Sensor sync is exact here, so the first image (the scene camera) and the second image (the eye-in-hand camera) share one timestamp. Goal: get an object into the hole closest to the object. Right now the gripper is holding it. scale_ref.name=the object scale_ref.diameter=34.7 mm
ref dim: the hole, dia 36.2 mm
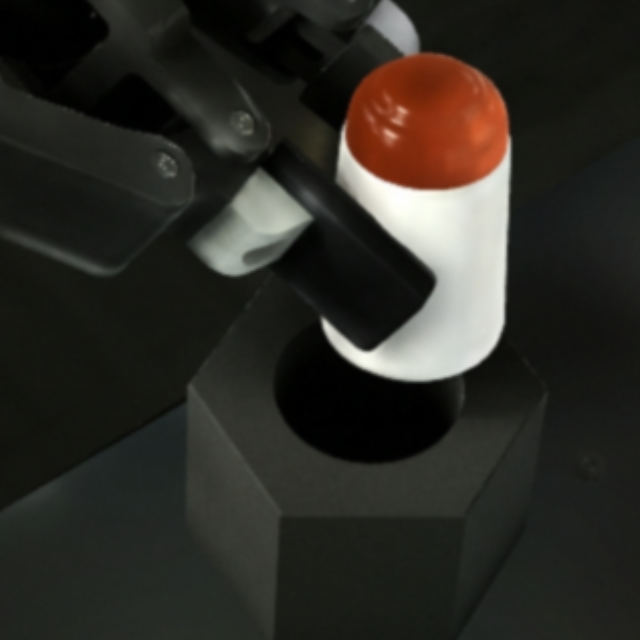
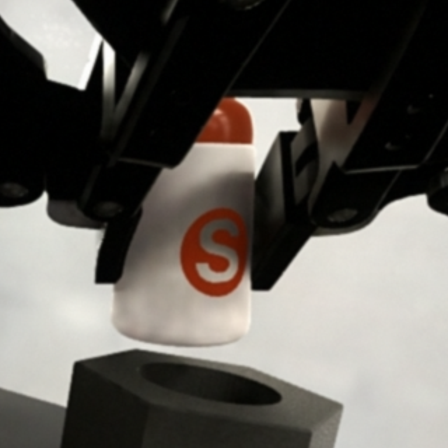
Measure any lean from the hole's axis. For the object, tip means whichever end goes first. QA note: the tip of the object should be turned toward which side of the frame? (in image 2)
Left

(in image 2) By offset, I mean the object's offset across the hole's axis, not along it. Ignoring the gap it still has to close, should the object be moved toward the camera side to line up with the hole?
Yes

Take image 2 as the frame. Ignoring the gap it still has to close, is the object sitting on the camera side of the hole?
No

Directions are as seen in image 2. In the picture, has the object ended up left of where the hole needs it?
Yes

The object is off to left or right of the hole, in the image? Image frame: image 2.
Left

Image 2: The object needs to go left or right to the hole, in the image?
Right

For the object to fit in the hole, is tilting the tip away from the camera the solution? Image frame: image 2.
No

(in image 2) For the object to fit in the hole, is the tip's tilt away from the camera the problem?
Yes

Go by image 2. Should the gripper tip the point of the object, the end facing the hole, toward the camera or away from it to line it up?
Toward the camera
